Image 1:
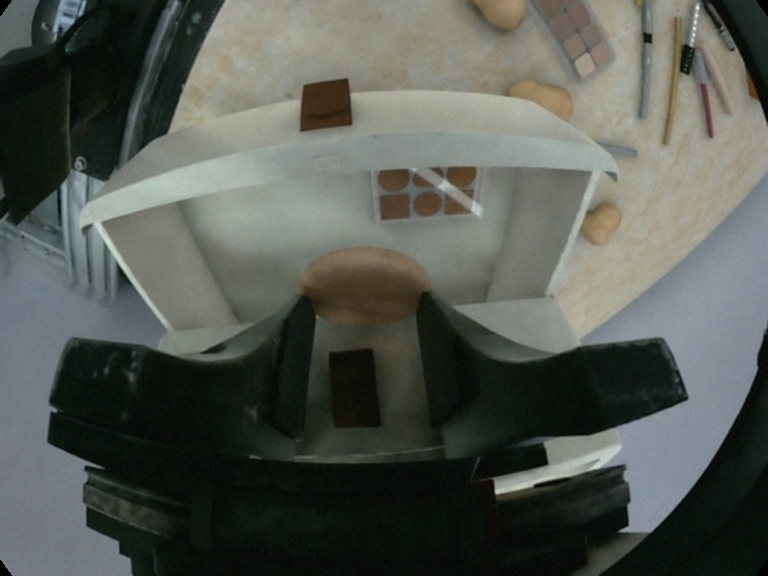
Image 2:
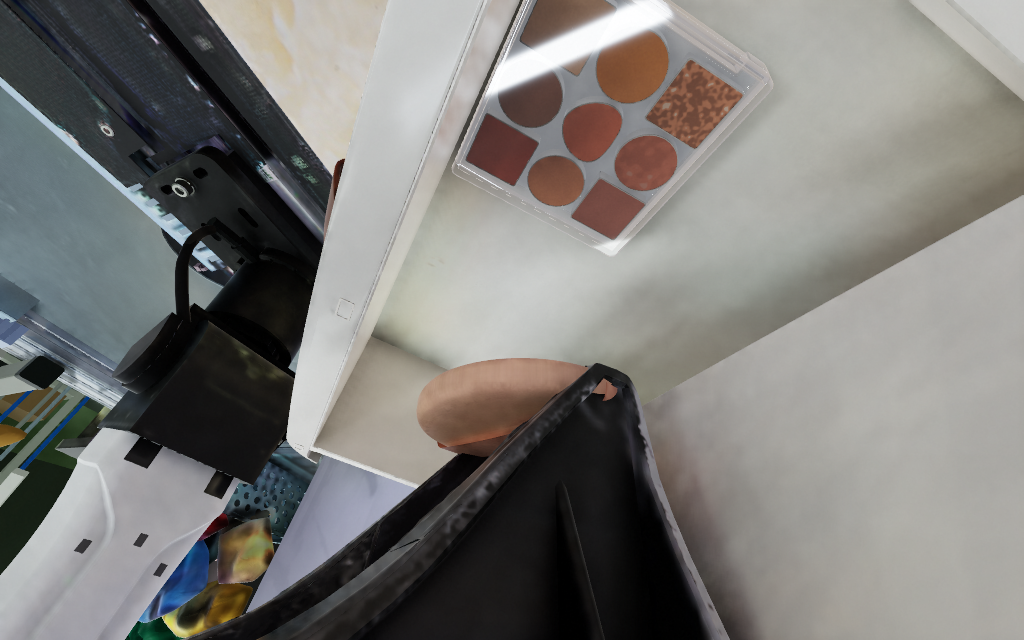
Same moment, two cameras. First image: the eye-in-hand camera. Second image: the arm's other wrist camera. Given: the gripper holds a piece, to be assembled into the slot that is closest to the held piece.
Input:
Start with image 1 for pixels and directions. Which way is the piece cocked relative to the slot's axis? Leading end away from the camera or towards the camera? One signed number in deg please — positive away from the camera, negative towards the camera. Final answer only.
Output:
-12

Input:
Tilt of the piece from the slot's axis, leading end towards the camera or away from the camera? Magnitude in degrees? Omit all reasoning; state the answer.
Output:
Towards, 12°

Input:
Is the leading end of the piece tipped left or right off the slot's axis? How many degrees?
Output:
Right, 2°

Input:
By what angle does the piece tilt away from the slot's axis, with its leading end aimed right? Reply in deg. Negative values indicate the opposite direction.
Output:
2

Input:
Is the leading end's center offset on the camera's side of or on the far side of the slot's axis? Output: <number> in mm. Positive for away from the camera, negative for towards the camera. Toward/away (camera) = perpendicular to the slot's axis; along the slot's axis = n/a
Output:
7

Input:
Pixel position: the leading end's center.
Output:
[365, 283]

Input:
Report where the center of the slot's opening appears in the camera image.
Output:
[342, 258]

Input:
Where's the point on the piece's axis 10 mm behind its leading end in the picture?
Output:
[365, 303]

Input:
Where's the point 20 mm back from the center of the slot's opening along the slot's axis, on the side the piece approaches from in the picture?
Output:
[342, 290]

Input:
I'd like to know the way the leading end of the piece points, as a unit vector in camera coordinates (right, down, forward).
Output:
[-0.04, -0.86, 0.51]

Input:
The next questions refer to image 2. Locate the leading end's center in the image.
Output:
[525, 401]

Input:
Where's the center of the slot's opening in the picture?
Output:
[496, 375]

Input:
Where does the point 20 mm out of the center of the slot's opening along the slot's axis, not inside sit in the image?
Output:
[480, 434]

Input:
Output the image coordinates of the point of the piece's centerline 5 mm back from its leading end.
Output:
[524, 418]

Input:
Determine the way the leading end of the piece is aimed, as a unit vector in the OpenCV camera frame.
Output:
[0.02, -0.84, 0.54]

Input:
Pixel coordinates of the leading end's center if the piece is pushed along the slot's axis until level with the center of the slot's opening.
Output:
[531, 371]

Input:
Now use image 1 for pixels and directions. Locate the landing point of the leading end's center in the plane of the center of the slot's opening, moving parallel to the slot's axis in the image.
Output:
[364, 267]

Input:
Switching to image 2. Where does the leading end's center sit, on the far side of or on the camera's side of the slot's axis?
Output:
Camera's side

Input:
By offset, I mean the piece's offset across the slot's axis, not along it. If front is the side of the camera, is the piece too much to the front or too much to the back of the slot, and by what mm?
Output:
Too much to the front, 6 mm.

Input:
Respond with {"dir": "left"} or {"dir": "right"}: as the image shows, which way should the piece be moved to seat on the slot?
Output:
{"dir": "left"}

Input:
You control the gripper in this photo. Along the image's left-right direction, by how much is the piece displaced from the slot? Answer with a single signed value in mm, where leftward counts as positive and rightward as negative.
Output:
-10 mm
